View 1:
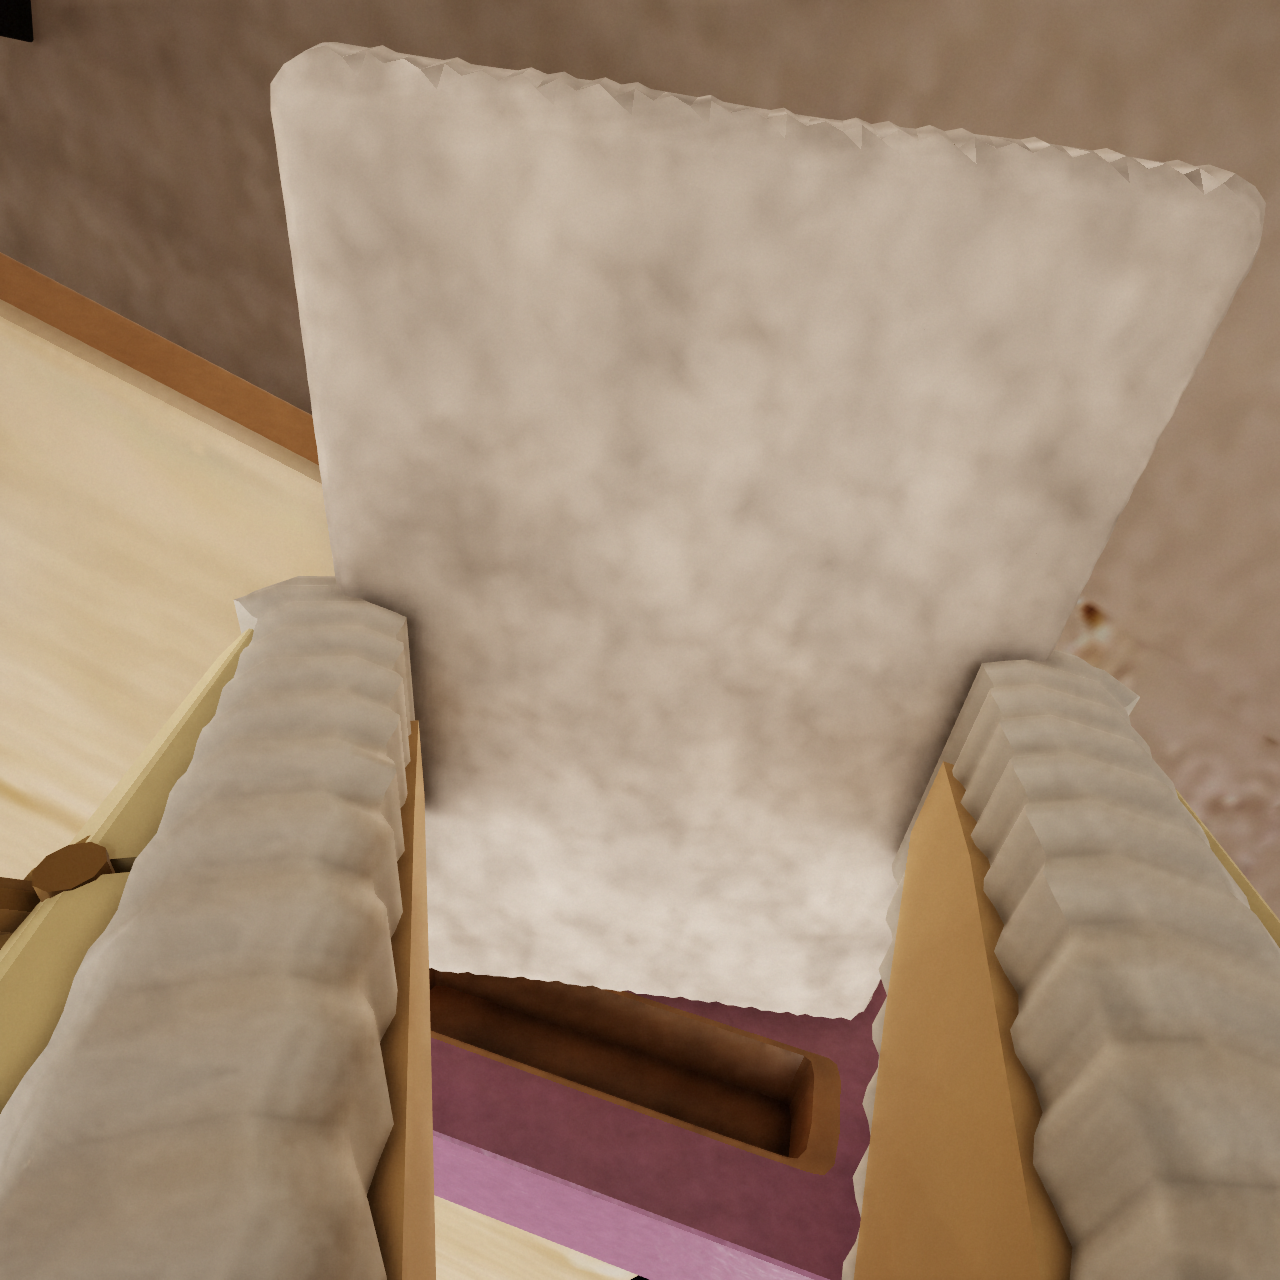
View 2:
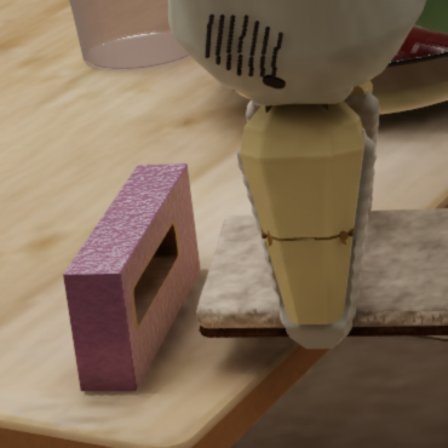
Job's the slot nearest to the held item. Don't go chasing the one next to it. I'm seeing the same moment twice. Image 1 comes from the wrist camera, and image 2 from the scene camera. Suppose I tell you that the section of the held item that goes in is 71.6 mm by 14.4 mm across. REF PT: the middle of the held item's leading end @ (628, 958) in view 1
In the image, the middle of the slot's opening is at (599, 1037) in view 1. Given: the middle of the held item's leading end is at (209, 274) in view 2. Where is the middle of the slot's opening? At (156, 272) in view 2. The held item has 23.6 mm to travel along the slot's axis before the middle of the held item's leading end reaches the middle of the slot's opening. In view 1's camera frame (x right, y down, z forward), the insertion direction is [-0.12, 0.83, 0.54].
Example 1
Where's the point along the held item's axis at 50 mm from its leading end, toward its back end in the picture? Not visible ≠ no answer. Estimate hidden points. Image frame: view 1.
(671, 703)

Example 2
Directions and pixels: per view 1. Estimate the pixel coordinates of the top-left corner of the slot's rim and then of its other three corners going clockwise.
(429, 932), (815, 1059), (809, 1166), (380, 1014)

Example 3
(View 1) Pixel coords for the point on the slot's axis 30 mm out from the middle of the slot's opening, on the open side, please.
(617, 931)

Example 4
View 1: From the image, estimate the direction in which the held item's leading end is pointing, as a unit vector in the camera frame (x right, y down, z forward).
[-0.11, 0.84, 0.54]

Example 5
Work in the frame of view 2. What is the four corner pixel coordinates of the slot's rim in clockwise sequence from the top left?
(173, 220), (178, 255), (137, 327), (132, 290)

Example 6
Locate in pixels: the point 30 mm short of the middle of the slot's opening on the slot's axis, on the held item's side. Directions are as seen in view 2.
(225, 270)

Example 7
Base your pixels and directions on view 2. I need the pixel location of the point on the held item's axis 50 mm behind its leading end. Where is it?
(329, 272)

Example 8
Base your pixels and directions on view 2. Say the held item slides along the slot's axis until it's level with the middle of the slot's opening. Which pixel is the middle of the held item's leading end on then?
(155, 275)

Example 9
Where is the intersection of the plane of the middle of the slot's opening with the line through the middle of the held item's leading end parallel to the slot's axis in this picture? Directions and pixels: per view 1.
(613, 1038)

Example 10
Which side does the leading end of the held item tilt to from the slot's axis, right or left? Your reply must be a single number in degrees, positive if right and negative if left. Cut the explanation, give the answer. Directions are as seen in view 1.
1

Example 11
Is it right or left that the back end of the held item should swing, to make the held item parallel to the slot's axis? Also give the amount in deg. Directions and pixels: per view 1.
right, 1 deg

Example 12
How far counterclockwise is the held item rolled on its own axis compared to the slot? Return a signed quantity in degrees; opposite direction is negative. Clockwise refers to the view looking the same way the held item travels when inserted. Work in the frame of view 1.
12

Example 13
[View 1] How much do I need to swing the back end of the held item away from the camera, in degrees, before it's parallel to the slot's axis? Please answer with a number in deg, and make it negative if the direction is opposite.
0

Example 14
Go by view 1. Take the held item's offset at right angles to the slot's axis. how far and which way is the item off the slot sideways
2.4 mm right

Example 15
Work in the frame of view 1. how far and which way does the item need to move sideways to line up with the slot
2.4 mm left

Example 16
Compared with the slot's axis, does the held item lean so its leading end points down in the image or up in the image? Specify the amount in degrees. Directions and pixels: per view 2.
0 deg

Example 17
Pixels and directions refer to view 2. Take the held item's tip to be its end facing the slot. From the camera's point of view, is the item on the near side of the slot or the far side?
The near side.

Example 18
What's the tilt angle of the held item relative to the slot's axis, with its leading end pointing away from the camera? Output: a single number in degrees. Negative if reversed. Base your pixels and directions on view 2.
-1

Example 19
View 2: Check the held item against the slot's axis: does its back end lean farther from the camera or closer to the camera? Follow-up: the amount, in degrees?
farther, 1 deg
